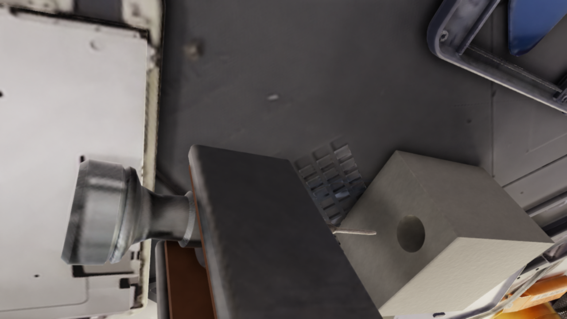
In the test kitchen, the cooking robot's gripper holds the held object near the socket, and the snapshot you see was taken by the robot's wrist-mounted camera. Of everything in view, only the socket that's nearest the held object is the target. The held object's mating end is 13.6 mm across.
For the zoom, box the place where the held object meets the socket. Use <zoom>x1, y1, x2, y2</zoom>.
<zoom>270, 99, 490, 319</zoom>
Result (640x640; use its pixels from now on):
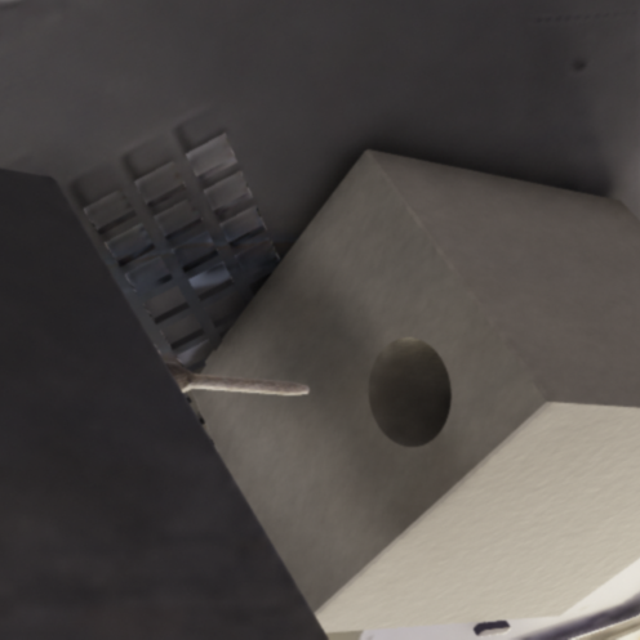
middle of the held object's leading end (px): (308, 389)
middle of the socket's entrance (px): (407, 391)
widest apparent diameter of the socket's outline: 109 px
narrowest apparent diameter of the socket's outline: 82 px
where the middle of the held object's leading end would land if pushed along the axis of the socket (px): (436, 397)
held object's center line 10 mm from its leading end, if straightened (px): (241, 385)
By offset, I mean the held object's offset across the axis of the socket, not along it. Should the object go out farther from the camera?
Yes
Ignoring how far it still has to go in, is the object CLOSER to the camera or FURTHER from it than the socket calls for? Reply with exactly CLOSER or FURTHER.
CLOSER
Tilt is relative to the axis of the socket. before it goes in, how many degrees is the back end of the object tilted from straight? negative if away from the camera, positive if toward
+6°
